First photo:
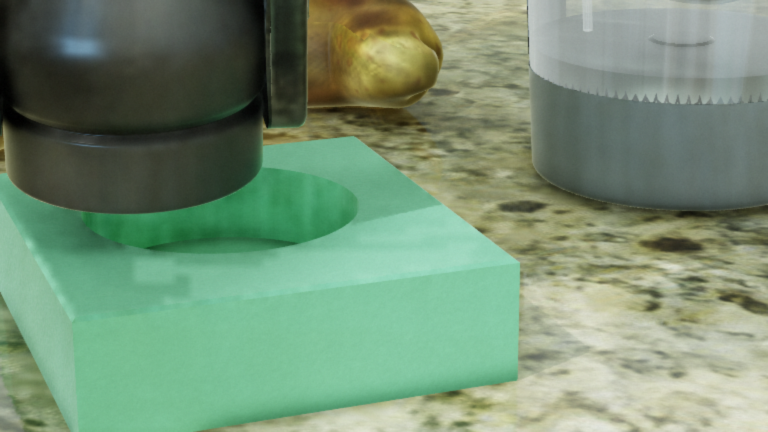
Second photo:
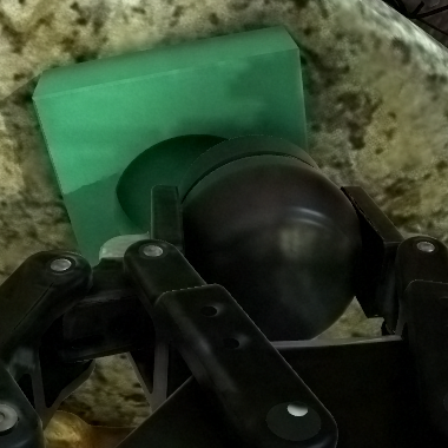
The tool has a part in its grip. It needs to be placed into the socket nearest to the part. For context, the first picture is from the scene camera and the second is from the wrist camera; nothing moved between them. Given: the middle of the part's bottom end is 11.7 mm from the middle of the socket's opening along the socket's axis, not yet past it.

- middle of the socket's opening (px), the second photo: (195, 208)
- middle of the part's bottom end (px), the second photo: (251, 206)
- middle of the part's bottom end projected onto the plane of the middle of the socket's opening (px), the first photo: (138, 225)
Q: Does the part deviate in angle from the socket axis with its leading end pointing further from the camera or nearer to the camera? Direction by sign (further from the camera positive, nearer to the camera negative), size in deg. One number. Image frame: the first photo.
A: +5.0
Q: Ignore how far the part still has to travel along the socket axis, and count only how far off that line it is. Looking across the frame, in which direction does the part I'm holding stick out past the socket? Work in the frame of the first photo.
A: To the left.
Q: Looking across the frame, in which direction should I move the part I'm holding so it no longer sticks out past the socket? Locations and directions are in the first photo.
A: To the right.
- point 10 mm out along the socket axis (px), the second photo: (197, 226)
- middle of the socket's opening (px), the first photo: (220, 206)
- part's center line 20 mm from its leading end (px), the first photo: (131, 62)
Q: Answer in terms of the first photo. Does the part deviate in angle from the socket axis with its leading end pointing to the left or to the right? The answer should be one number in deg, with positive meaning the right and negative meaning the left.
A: -0.4
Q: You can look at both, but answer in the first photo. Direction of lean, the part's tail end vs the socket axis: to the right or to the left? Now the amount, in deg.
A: right, 0.4 degrees
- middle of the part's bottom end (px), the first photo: (135, 165)
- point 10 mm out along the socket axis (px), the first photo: (218, 157)
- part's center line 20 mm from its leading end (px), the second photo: (262, 241)
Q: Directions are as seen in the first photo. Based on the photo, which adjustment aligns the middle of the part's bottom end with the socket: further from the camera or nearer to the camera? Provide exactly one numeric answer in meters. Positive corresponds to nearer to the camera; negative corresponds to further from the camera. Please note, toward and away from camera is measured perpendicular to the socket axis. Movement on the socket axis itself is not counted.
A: -0.009
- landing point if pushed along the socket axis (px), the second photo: (246, 186)
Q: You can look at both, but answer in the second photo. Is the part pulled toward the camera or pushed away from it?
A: pulled
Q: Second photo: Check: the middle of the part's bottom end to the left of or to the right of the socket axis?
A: right
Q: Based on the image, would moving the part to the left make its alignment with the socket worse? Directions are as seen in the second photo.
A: No
